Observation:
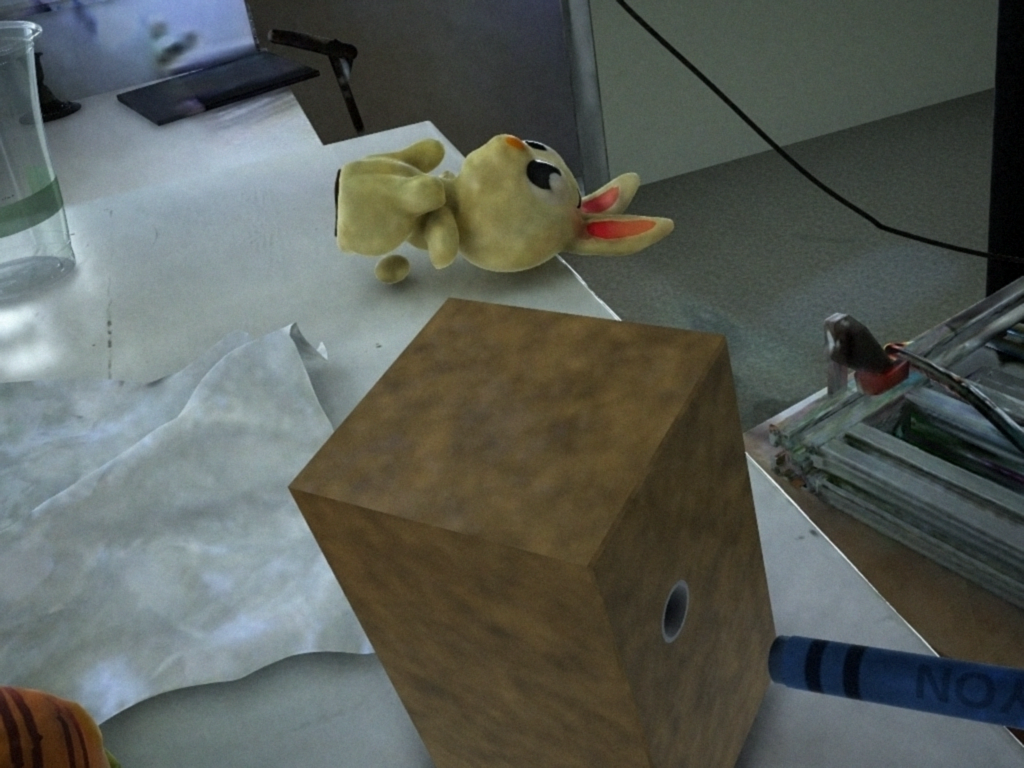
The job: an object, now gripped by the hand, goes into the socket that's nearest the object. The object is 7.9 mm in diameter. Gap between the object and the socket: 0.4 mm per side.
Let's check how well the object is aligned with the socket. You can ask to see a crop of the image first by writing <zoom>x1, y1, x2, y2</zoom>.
<zoom>540, 298, 1010, 768</zoom>
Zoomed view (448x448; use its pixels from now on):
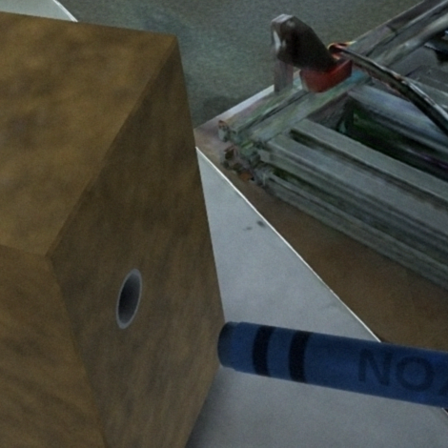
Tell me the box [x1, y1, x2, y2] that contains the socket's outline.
[118, 273, 139, 323]
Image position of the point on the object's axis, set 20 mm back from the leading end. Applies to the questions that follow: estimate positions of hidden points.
(349, 364)
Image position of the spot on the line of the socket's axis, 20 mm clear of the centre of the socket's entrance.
(241, 329)
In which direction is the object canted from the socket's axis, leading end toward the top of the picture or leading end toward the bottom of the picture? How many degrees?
6° down
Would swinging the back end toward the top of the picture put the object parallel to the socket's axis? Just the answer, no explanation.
No
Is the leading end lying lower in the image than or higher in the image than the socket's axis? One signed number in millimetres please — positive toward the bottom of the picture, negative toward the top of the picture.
2.9
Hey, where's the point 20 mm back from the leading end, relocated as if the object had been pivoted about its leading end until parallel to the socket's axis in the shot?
(351, 380)
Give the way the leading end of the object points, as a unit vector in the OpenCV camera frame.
[-0.79, -0.01, 0.61]
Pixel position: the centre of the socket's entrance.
(129, 298)
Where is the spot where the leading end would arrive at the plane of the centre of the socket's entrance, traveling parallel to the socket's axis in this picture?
(121, 314)
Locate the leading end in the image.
(225, 344)
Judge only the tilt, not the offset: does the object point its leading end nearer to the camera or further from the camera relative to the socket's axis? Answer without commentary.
Further
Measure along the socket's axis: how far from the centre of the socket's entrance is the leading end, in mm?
18.5 mm
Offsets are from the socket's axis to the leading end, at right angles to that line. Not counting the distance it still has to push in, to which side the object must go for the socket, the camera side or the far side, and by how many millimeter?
To the far side, 1.9 mm.
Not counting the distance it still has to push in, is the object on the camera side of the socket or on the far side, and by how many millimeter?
On the camera side, 1.9 mm.
